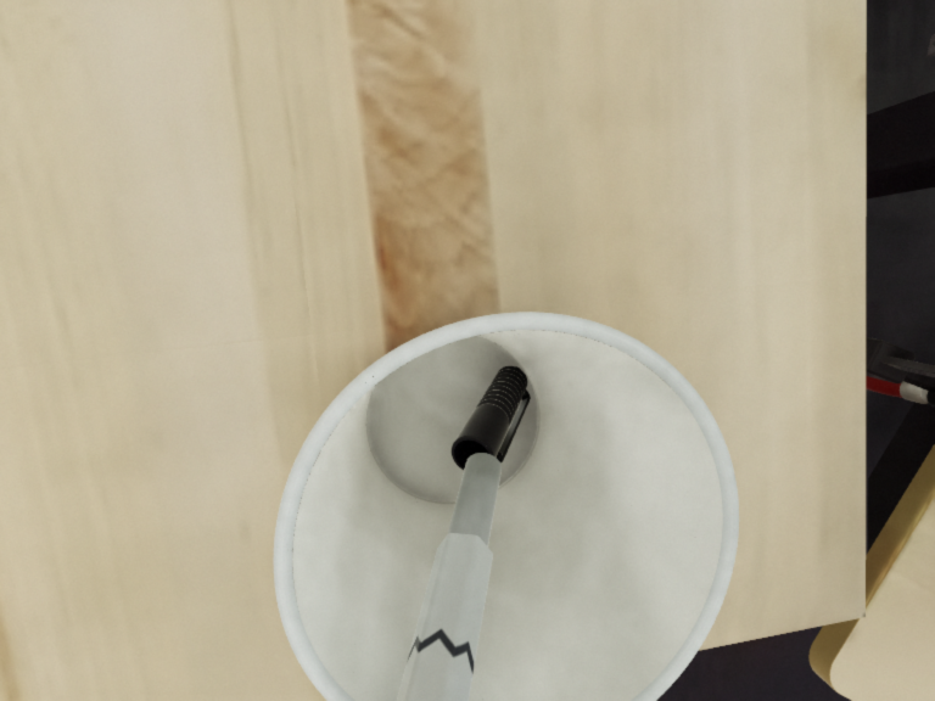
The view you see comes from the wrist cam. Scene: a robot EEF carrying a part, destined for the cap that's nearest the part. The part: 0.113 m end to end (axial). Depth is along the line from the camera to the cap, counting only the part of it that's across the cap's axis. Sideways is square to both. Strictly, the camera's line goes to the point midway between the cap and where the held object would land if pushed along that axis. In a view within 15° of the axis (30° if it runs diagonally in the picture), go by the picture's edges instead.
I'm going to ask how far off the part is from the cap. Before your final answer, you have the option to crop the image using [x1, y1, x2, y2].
[420, 370, 610, 560]
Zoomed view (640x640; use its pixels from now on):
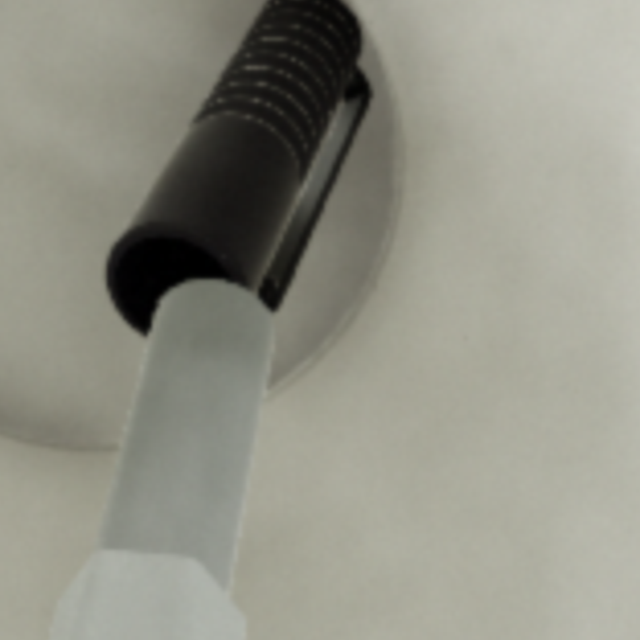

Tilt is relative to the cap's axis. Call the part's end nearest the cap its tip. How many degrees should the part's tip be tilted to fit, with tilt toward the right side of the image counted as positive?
9°

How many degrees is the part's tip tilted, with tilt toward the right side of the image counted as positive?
-9°

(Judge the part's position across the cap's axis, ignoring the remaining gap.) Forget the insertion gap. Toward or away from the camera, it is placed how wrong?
Too much toward the camera

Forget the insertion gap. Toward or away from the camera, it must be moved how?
Away from the camera

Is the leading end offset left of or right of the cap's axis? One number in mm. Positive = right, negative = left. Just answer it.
+4.0

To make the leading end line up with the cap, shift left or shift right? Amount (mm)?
Left, 4.0 mm

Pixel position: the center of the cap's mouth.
(174, 290)

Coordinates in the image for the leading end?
(214, 326)

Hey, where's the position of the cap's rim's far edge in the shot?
(153, 333)

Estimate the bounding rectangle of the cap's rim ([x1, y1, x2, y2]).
[114, 236, 235, 341]

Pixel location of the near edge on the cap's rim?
(197, 244)

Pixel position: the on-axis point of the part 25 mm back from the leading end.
(156, 590)

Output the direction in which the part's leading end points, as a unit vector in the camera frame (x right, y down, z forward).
[0.17, -0.48, 0.86]

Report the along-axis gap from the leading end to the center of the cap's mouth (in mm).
12.5 mm

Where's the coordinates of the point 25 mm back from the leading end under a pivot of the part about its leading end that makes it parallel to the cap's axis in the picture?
(100, 563)

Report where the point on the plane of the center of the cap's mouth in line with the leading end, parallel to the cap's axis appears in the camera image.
(259, 233)

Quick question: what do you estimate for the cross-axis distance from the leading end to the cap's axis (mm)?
9.9 mm
